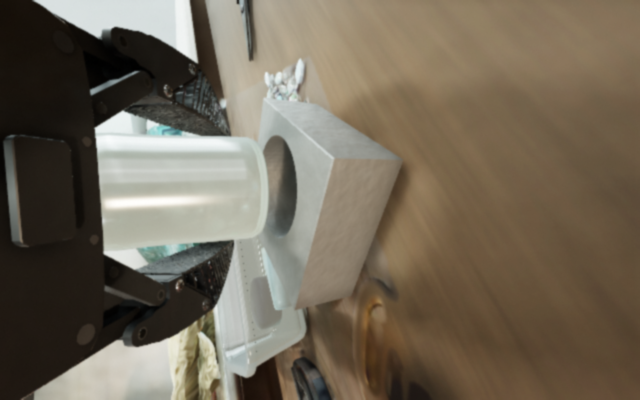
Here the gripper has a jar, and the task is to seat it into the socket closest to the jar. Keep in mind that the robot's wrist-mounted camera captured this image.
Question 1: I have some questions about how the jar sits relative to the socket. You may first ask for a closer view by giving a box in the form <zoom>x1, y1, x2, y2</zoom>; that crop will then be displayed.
<zoom>70, 10, 420, 360</zoom>
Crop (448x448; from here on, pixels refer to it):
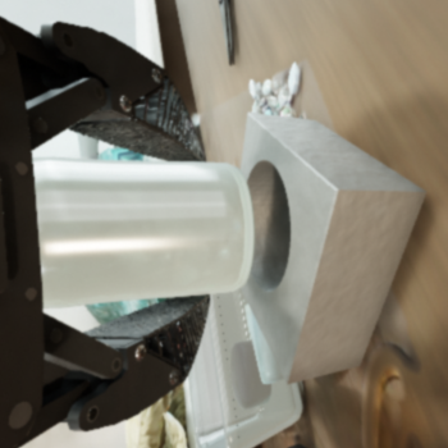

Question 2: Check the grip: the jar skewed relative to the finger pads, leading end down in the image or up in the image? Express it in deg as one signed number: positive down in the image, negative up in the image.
0

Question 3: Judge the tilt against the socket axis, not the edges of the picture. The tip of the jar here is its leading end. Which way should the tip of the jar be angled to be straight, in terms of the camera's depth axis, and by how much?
Away from the camera, 4°

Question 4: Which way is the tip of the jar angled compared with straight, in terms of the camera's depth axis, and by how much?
Toward the camera, 4°

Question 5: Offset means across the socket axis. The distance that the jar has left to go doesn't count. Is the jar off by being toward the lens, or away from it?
Away from the lens, 10.2 mm.

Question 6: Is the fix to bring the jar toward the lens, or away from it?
Toward the lens, 10.2 mm.

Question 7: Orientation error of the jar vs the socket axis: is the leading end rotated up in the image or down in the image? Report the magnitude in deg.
0°
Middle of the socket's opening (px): [262, 226]
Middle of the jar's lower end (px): [240, 227]
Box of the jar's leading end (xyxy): [227, 170, 256, 284]
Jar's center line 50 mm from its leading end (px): [135, 230]
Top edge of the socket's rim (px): [260, 160]
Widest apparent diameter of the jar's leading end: 114 px
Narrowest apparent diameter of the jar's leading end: 28 px
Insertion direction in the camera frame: [0.87, -0.05, 0.49]
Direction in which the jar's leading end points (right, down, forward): [0.90, -0.05, 0.43]

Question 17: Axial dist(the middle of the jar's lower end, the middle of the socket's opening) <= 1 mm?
No
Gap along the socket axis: 8.7 mm
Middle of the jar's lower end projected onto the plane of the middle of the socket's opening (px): [256, 227]
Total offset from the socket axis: 10.2 mm
